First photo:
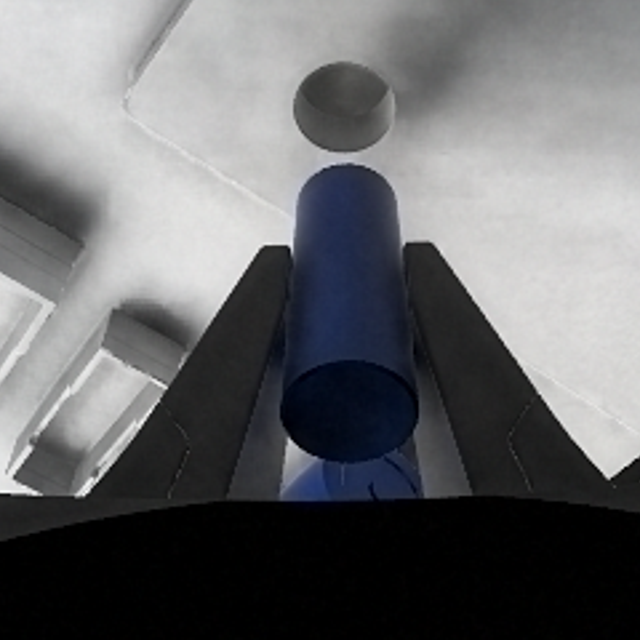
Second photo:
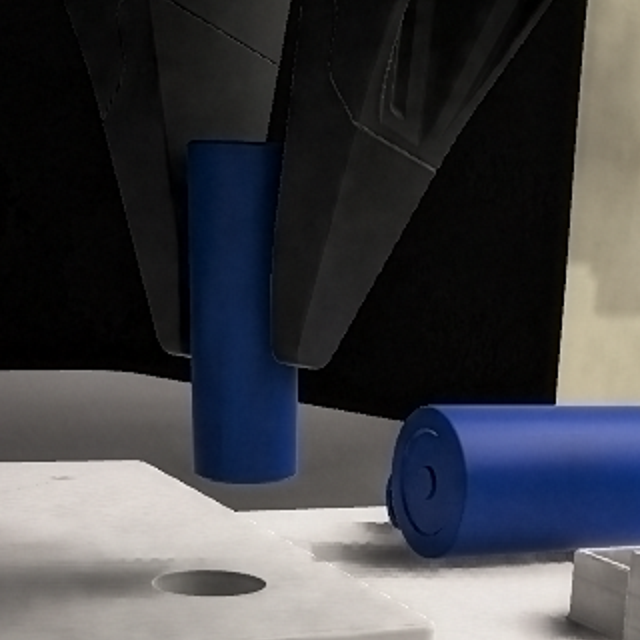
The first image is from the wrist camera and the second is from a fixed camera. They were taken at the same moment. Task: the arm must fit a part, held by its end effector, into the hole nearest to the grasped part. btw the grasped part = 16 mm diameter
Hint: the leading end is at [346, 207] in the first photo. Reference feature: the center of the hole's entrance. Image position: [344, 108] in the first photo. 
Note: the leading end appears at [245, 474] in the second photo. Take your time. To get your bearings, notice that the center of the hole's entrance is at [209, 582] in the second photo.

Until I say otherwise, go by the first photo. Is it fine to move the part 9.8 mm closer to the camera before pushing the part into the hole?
No. Tilt the part's rear end 3° farther from the camera, pivoting on its leading end. Then make that move, and guide it straight in.
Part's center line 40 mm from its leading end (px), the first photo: [348, 367]
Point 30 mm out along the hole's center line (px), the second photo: [213, 383]
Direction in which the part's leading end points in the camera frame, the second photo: [-0.03, 0.96, 0.28]
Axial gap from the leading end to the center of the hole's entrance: 15.4 mm
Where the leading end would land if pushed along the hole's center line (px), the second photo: [243, 570]
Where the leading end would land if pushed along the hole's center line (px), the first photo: [346, 160]
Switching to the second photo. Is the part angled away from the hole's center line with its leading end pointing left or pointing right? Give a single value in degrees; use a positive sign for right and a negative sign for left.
+2
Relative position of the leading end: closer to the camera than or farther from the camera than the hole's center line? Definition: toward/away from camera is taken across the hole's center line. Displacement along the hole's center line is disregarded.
Farther
